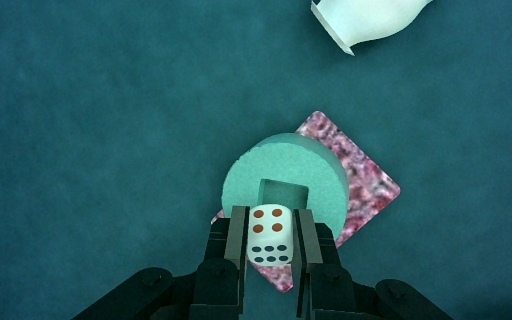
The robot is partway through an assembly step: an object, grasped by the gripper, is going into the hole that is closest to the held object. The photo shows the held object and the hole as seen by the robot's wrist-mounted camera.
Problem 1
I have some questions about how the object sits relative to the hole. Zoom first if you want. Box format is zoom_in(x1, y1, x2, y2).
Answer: zoom_in(230, 140, 350, 260)
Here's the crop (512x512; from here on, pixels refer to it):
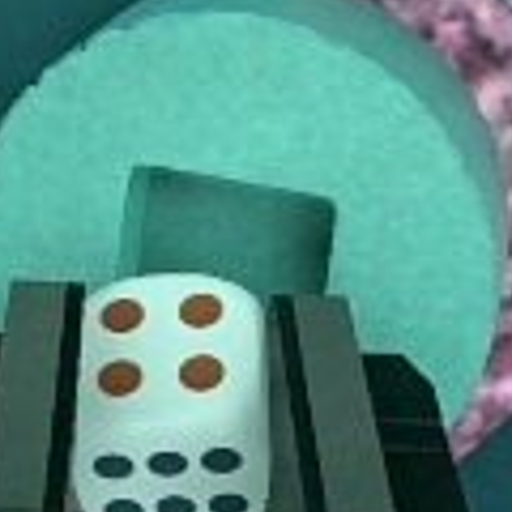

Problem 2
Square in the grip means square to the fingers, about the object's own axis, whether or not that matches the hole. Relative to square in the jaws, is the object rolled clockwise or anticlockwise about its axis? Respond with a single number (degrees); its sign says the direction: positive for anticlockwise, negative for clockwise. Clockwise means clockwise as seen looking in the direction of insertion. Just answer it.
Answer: 10

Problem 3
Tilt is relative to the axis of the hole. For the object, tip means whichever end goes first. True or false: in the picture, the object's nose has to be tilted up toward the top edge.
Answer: False

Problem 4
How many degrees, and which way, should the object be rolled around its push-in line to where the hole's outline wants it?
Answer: 9° clockwise.

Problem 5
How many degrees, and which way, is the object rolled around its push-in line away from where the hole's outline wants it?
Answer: 9° counterclockwise.

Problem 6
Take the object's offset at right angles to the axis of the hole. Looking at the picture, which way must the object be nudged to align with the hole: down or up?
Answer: Down

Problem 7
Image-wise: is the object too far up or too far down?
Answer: Too far up

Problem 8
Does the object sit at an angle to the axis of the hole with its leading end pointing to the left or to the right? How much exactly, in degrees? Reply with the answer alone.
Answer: Left, 10°

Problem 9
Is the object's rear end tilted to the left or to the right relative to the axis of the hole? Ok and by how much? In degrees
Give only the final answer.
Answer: Right, 10°
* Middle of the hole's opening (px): (219, 279)
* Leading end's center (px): (175, 329)
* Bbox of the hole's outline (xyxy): [106, 160, 339, 397]
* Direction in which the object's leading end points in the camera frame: [0.06, -0.68, 0.73]
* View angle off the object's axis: 50°
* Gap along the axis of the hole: 22 mm
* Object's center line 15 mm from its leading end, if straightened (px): (137, 389)
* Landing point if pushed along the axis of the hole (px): (221, 258)
